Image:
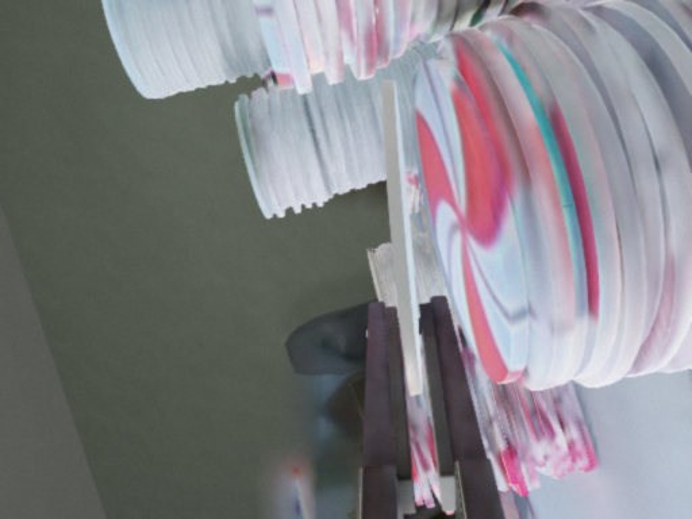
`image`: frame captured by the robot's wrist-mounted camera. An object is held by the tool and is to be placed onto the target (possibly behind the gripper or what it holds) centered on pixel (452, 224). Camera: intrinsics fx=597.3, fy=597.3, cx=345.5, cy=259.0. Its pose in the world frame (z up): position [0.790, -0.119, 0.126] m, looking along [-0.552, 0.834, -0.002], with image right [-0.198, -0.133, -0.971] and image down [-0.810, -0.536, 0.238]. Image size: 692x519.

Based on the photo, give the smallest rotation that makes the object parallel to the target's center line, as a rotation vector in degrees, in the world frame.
[11, -3, 0]

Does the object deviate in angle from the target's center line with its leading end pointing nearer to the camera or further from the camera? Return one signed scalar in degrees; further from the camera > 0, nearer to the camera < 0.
-8

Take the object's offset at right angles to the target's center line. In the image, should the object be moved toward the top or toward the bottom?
Top

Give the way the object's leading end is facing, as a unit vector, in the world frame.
[-0.06, -0.19, -0.98]

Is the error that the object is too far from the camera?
Yes

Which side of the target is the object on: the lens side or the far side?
the far side

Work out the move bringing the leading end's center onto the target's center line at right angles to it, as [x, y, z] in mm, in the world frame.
[4.8, -6.0, 0.0]

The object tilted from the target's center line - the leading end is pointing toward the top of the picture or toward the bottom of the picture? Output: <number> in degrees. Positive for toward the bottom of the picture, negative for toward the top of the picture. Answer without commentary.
9

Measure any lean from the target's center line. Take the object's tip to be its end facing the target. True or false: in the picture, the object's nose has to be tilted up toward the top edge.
True

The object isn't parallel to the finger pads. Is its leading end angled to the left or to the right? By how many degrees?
Hard to tell from this view: somewhere between 75 degrees right and 106 degrees right. I'd look again from closer, or from another side.

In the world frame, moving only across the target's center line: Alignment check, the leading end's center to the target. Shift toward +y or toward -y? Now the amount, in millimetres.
-y, 6 mm

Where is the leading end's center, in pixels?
[409, 237]

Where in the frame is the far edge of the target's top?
[429, 230]

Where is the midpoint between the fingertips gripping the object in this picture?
[409, 324]

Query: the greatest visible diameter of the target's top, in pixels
333 px

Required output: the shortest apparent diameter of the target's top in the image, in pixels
65 px

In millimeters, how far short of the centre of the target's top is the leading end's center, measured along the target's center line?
13 mm

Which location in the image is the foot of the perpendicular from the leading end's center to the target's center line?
[411, 234]

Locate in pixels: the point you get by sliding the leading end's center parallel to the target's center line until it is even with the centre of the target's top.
[448, 228]
